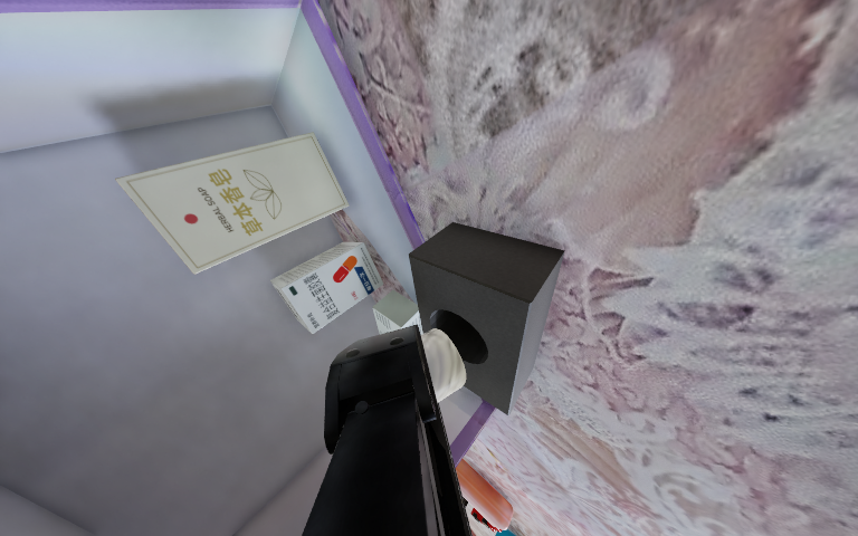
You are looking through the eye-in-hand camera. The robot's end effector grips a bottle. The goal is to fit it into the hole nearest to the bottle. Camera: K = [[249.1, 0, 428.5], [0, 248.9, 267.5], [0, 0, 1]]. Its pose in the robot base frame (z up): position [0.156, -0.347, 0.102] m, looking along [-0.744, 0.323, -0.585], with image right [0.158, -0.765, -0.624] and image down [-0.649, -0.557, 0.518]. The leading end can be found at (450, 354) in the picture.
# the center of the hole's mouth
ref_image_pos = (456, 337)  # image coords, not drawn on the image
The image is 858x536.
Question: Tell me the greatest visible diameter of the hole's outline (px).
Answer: 72
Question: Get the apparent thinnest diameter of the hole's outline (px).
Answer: 34
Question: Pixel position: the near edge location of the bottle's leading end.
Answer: (456, 345)
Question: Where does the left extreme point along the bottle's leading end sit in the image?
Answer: (435, 329)
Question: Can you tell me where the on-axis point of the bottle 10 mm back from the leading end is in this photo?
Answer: (433, 364)
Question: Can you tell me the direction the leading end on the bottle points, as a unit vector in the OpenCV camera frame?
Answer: [0.86, -0.34, 0.38]
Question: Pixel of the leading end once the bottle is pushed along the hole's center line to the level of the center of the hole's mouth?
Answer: (459, 342)
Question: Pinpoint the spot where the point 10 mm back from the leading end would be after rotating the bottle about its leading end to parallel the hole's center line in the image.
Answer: (438, 369)
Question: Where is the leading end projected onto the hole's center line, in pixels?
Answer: (447, 349)
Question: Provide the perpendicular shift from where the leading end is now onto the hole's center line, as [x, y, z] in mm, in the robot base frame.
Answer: [2.4, 2.5, 0.0]
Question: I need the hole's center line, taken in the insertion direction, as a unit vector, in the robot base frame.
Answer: [0.00, 0.00, -1.00]
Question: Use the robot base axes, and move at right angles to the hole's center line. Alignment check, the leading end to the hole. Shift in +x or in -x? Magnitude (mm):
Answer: 2.4 mm +x
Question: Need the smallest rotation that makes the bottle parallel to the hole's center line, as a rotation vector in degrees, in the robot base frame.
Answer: [20, 5, 0]
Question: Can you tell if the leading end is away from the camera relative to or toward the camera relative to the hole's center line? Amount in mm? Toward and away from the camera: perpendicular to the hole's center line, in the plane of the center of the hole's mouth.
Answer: 2.2 mm away
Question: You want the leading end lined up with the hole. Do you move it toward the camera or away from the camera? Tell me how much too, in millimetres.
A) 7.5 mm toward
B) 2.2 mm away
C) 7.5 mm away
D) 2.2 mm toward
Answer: D
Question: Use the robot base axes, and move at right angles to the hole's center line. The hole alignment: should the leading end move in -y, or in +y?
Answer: +y
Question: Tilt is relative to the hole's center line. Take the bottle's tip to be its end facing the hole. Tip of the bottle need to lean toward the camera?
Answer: No
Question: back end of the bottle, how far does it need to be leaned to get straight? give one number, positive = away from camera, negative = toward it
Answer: -6°
